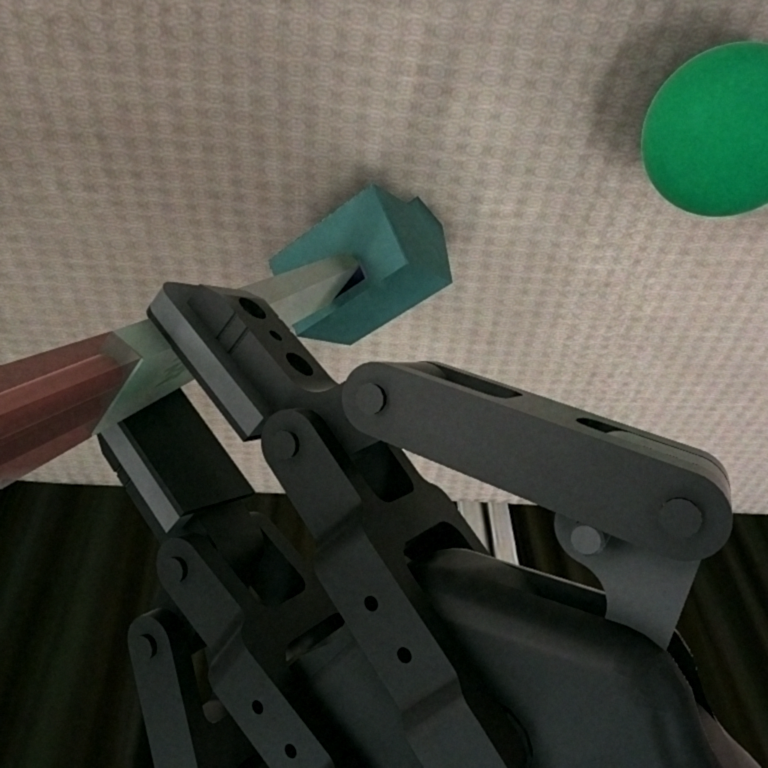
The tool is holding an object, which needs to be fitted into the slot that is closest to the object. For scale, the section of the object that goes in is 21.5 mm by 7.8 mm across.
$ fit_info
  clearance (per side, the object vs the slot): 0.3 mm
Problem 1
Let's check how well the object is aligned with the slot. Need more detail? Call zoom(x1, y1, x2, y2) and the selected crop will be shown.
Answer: zoom(170, 110, 400, 340)
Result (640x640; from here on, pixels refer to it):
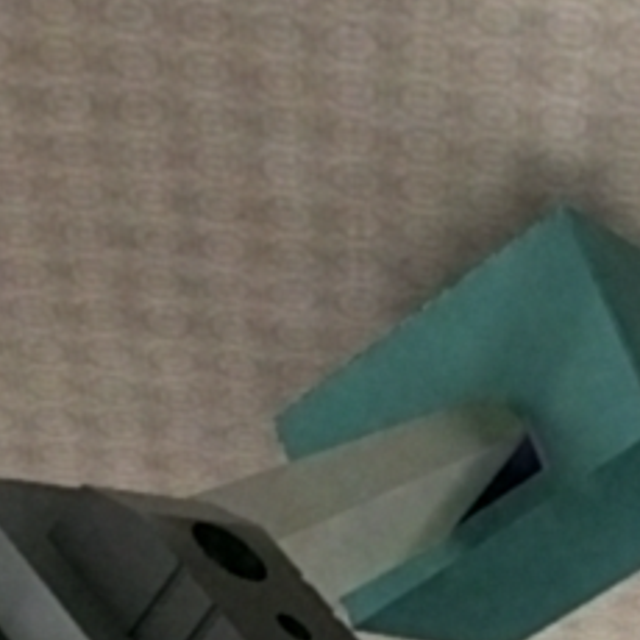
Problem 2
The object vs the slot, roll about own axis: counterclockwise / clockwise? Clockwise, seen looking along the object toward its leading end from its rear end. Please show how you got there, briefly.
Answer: Across its leading end, its midline runs from (447, 450) to (487, 484)
Matched to the slot, that would run from (453, 444) to (481, 490)
So it's rolled about 19° counterclockwise
Answer: counterclockwise
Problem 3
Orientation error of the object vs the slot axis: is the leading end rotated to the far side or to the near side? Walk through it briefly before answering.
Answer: Leading end at (467, 467)
50 mm back along its center line: (352, 520)
If it were straight, that would be at (243, 394)
The difference has a component of 114.7 px to the near side
At about 6.29 px/mm, that's 114.7 / 6.29 = 18.2 mm
Its rear end leans asin(18.2 / 50) = 21° that way, so its leading end points to the far side
Answer: far side
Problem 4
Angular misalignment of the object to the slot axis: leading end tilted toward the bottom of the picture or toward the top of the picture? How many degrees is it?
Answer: up, 12 degrees
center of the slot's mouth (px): (476, 483)
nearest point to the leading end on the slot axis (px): (466, 479)
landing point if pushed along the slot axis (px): (477, 470)
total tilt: 25 degrees
